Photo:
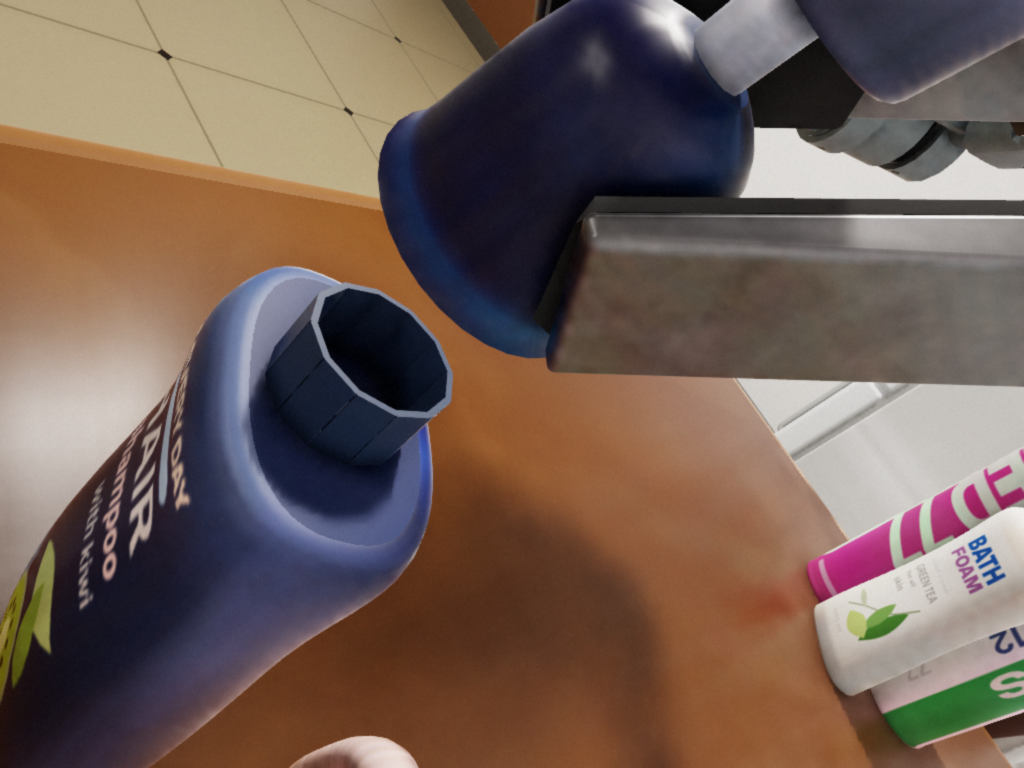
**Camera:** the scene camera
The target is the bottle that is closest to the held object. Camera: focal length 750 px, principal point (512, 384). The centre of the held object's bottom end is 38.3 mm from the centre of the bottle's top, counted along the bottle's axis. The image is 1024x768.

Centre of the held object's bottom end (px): (496, 230)
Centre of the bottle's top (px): (386, 348)
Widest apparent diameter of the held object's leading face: 284 px
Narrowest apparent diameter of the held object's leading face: 166 px
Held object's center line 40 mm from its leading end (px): (721, 58)
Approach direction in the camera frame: [-0.65, 0.57, 0.51]
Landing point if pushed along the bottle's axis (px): (358, 377)

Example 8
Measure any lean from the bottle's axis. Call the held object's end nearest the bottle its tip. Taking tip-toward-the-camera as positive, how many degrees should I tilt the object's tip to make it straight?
13 degrees

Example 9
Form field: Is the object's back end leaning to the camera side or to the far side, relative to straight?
The back end leans 13° to the camera side.

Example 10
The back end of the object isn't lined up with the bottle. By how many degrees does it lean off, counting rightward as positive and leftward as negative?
+8°

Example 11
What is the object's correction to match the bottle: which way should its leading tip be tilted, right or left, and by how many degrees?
Right, 8 degrees

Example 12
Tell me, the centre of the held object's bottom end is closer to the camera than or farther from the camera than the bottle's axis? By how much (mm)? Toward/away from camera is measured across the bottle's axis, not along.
Closer, 12.3 mm
